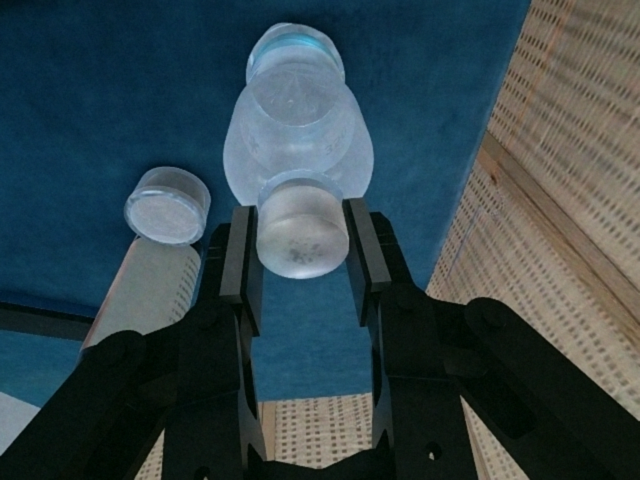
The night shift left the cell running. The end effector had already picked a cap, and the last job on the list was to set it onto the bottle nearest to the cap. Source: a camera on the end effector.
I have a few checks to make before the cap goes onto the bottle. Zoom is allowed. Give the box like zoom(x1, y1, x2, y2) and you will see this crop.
zoom(230, 120, 390, 280)
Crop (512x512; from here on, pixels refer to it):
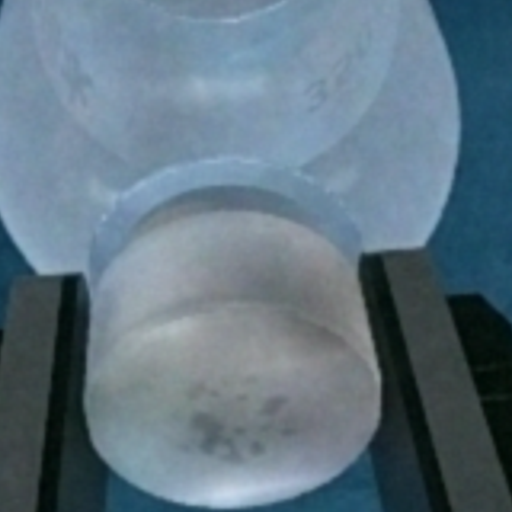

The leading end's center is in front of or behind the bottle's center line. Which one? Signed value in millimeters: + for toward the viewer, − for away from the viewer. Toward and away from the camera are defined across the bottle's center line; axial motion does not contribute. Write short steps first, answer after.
Leading end at (228, 320), bottle at (229, 279)
Gap along the axis ≈ 4.6 mm
Pushed straight on, it lands at (227, 293)
Its miss has a component of 13.9 px away from the viewer
Scale that way ≈ 6.84 px/mm
Offset = 13.9 / 6.84 = 2.0 mm
So: -2.0

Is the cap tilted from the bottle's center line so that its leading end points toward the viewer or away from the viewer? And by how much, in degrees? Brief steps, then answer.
If it were straight, the cap would be seen about 42° from end-on
It's seen about 42° from end-on
Its rear end leans 42 - 42 = 0°
So: 0 degrees

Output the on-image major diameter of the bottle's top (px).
280 px

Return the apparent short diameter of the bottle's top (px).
216 px

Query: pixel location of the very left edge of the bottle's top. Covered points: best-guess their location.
(88, 285)

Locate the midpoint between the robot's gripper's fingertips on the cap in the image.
(231, 366)

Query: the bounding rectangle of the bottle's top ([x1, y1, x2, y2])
[87, 159, 367, 378]

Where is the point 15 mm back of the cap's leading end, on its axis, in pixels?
(235, 422)

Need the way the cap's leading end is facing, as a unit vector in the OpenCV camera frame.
[-0.09, -0.72, 0.69]

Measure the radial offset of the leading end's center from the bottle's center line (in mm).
2.0 mm

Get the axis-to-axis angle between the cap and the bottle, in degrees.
1 degree
